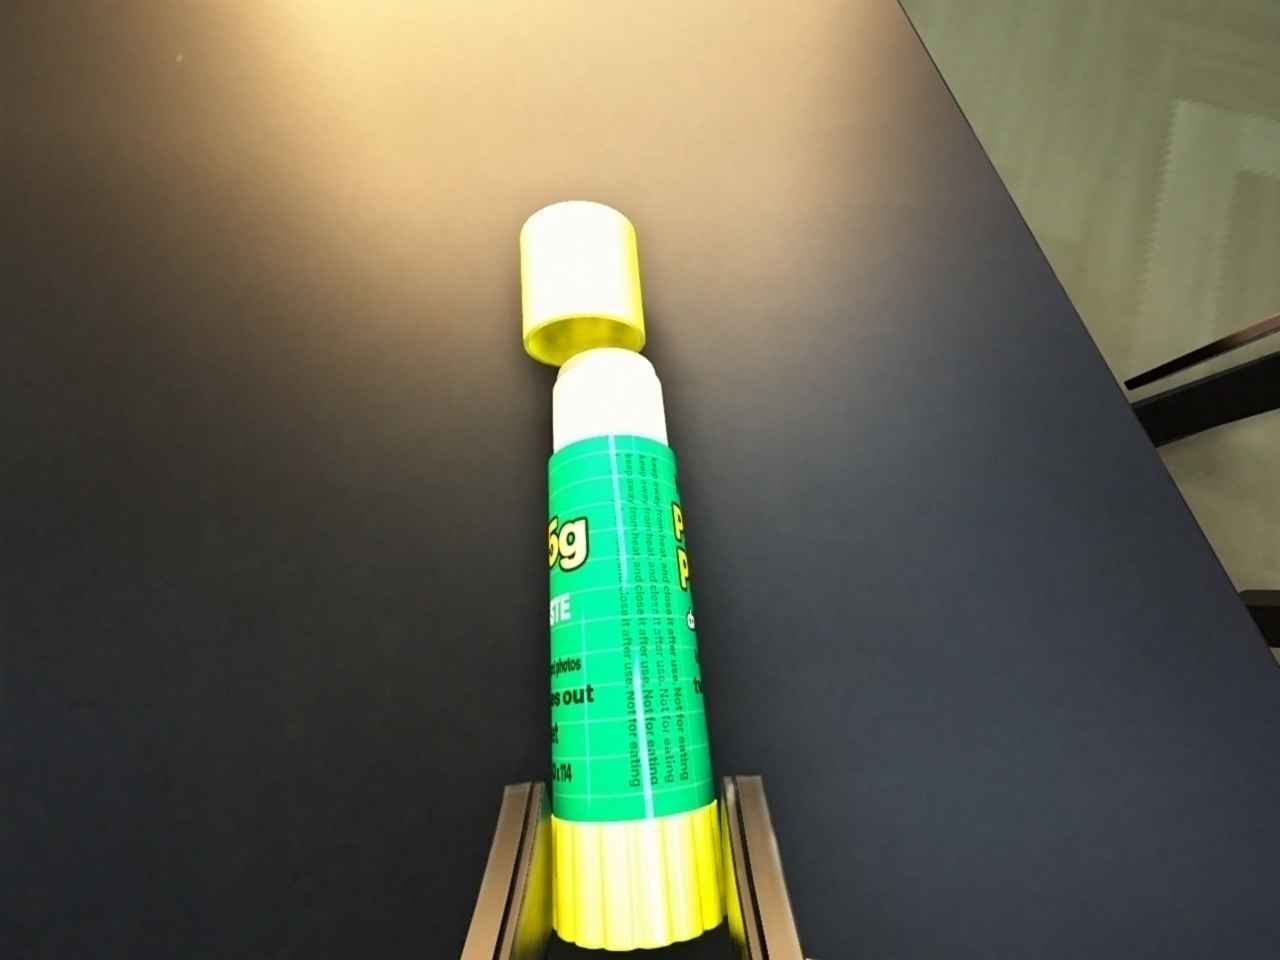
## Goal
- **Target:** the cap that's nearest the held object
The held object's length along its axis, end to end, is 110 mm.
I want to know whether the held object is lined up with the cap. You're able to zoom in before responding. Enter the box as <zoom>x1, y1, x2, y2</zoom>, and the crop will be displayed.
<zoom>310, 220, 900, 810</zoom>
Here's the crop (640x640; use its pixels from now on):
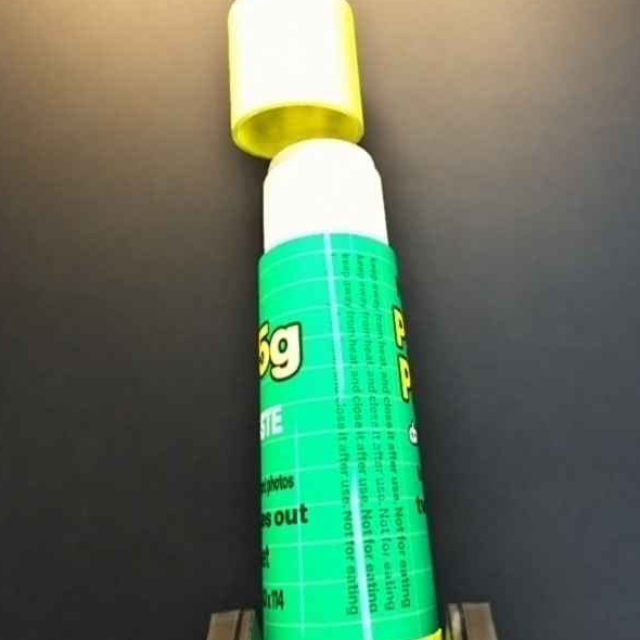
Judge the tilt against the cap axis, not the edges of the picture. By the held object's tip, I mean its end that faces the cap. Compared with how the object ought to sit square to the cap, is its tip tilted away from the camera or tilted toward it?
Away from the camera
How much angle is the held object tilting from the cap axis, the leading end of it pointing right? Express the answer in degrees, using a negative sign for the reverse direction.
+0.5
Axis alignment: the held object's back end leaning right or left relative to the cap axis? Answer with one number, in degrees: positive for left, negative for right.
+0.5
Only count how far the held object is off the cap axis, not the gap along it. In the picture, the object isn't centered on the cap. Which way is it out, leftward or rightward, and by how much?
Rightward, 4.7 mm
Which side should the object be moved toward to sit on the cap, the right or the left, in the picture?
left
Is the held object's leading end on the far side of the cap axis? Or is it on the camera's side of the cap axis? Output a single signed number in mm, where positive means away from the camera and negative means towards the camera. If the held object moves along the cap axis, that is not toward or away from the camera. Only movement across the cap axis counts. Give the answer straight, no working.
+3.2
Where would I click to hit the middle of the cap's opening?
[298, 135]
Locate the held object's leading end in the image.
[321, 170]
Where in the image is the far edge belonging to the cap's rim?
[301, 160]
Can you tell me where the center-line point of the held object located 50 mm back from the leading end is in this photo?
[335, 380]
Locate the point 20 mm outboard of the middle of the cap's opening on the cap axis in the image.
[304, 218]
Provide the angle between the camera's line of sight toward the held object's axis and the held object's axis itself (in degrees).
55.4°
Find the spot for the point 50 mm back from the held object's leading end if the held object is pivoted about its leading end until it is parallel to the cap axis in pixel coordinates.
[337, 386]
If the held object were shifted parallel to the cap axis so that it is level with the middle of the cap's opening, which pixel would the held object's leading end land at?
[319, 140]
